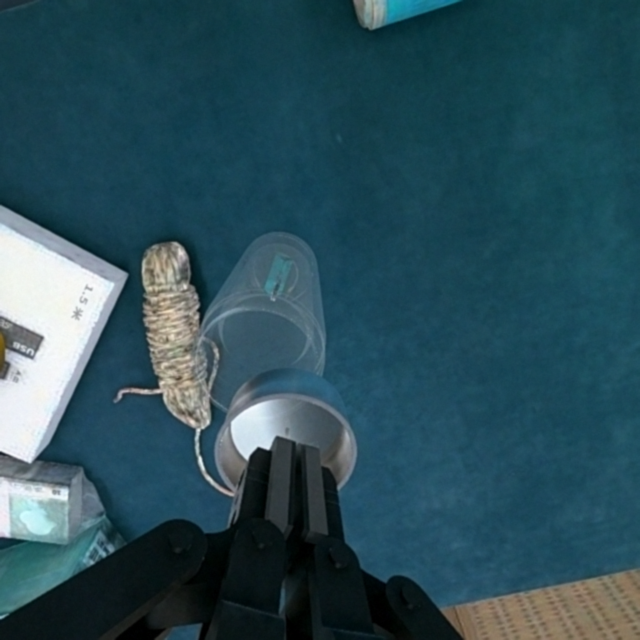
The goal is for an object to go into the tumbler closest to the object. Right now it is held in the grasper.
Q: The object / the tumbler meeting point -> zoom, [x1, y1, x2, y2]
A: [100, 210, 420, 530]
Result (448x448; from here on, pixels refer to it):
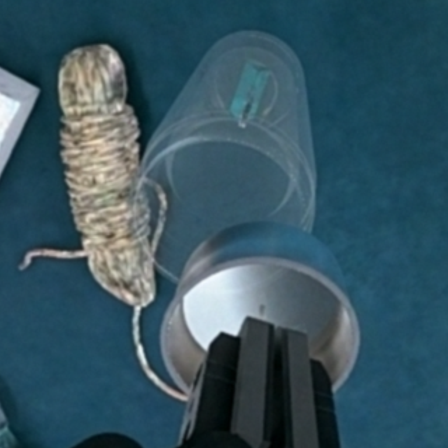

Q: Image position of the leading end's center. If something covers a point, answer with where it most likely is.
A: [262, 294]

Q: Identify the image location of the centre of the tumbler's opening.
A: [221, 218]

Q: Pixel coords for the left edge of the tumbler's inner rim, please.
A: [138, 207]

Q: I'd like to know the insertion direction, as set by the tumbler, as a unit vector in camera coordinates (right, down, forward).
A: [-0.03, -0.36, 0.93]

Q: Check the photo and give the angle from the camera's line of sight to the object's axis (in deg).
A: 34.7

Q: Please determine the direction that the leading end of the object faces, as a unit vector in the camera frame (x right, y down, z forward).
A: [-0.05, -0.36, 0.93]

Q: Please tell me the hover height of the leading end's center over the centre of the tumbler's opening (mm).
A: 31.8

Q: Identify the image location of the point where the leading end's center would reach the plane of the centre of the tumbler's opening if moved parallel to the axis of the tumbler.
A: [266, 239]

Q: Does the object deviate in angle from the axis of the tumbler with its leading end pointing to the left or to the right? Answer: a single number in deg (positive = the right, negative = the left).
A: -0.8

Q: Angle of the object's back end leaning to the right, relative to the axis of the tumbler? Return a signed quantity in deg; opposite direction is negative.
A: 0.8

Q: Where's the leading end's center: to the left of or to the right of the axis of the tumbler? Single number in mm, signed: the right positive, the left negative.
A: 16.0

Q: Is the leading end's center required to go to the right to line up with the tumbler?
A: no

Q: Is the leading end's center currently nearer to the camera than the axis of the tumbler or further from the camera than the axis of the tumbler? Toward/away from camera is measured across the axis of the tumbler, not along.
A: further

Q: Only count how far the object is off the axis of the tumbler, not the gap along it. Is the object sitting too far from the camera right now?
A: Yes
